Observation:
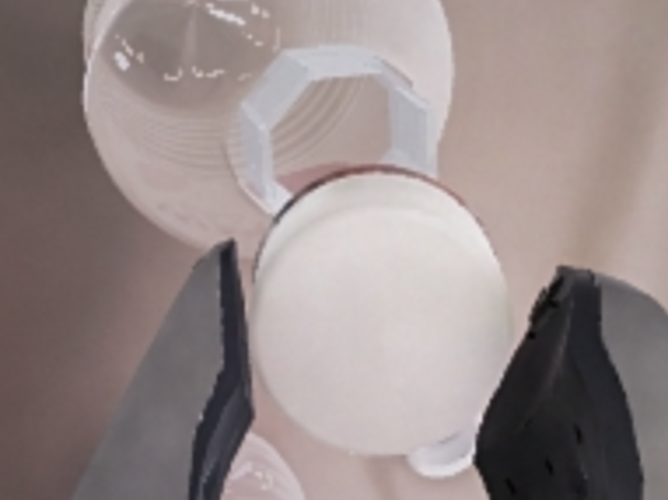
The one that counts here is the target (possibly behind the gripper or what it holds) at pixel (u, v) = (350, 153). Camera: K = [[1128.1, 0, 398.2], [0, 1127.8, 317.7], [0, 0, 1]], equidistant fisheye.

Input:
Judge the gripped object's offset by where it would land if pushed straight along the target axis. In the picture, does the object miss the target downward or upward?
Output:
It misses downward in the picture.

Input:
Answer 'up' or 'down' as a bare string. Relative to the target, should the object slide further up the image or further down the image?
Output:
up

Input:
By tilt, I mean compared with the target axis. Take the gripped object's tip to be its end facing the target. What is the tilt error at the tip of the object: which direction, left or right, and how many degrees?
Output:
Right, 14.2°

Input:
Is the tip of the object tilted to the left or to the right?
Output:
The tip is tilted to the right.

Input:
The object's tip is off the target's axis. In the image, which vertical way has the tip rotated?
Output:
Down

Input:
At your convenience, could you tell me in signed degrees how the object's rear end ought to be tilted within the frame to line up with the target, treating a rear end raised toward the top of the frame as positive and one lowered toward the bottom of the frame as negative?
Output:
-6.2°

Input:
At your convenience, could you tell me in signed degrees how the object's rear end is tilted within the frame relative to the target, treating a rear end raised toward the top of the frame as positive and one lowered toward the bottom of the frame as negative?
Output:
+6.2°
